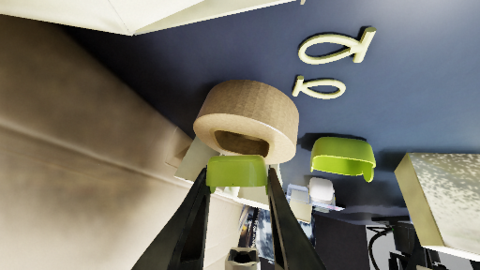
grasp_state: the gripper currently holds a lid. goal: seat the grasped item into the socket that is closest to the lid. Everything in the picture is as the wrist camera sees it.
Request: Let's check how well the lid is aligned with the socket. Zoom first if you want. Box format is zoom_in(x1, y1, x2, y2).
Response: zoom_in(190, 90, 320, 220)
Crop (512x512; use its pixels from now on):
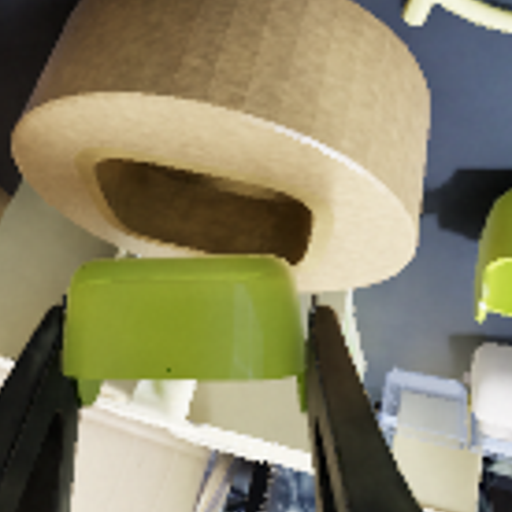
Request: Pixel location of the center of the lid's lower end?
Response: [189, 256]
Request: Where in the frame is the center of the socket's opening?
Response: [203, 218]
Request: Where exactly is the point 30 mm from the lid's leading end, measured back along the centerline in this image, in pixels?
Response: [192, 405]
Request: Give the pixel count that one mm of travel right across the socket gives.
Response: 4.5
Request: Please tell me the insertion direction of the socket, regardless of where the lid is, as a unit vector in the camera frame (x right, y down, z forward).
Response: [0.26, -0.86, 0.44]
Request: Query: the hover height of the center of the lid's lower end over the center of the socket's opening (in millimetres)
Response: 10.5 mm
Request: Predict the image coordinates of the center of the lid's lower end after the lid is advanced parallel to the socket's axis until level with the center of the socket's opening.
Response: [201, 213]
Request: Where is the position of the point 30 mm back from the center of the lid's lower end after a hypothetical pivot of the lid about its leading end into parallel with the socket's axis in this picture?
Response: [146, 403]
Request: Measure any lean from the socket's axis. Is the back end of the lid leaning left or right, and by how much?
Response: Right, 18°
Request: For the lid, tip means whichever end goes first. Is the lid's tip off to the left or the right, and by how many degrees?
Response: The left, 18°
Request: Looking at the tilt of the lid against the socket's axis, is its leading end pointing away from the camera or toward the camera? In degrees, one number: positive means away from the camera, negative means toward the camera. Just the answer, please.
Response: -16
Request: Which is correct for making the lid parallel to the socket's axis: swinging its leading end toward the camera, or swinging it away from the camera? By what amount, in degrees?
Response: Away, 16 degrees
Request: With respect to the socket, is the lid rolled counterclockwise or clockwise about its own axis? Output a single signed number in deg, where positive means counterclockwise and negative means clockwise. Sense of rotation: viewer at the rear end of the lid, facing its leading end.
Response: 6
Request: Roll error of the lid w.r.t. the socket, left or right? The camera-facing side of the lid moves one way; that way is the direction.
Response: Left
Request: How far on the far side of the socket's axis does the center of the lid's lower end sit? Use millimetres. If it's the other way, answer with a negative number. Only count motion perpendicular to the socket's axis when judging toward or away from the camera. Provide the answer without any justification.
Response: -2.9
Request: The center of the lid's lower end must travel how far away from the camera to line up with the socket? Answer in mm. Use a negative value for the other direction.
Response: 2.9
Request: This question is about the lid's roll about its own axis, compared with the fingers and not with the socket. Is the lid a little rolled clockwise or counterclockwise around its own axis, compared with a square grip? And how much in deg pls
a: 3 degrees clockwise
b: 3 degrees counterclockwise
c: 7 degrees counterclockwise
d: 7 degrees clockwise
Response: c
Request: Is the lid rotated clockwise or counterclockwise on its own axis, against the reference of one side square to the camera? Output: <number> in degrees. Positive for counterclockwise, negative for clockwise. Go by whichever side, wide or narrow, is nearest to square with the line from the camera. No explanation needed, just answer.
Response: 13
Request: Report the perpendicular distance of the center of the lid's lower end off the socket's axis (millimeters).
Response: 3.0 mm
